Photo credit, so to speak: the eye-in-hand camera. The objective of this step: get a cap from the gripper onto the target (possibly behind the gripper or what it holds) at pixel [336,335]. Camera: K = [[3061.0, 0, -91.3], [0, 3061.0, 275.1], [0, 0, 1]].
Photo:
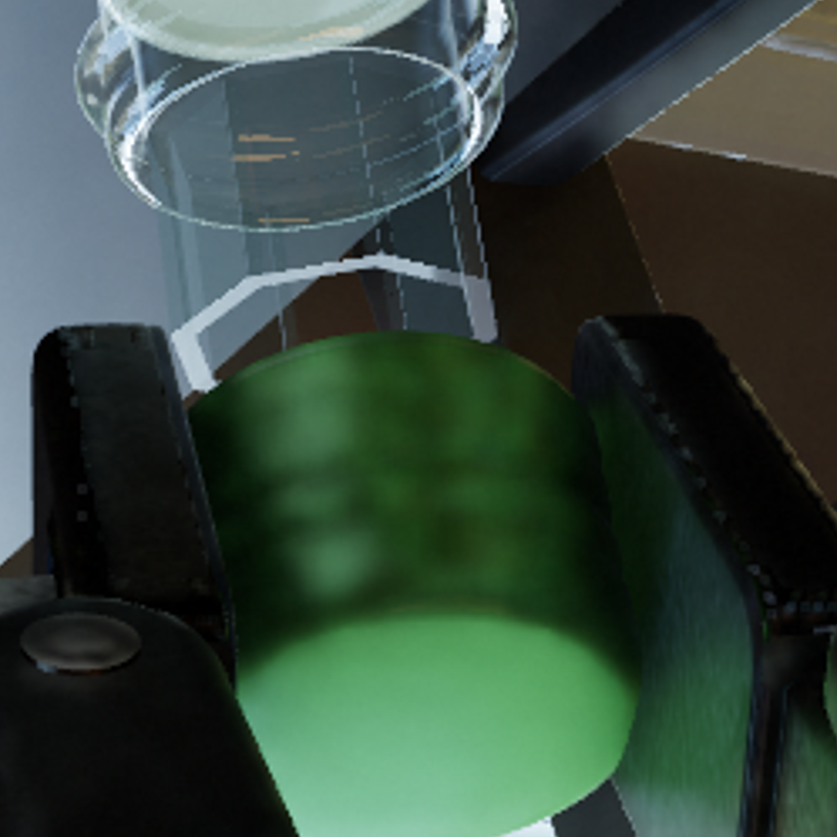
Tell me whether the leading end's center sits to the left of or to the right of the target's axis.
Right

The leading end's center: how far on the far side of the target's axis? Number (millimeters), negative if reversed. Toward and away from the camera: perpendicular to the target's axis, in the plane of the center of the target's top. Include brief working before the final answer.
Leading end at [370, 472], target at [336, 335]
Gap along the axis ≈ 13.6 mm
Pushed straight on, it lands at [338, 258]
Its miss has a component of 75.1 px nearer to the camera
Scale that way ≈ 7.65 px/mm
Offset = 75.1 / 7.65 = 9.8 mm
Answer: -9.8

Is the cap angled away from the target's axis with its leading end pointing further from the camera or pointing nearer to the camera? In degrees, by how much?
Further, 14°

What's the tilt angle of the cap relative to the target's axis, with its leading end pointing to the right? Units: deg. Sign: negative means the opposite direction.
0

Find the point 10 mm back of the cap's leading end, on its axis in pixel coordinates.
[392, 619]

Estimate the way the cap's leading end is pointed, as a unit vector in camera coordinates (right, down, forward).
[-0.02, -0.74, 0.67]
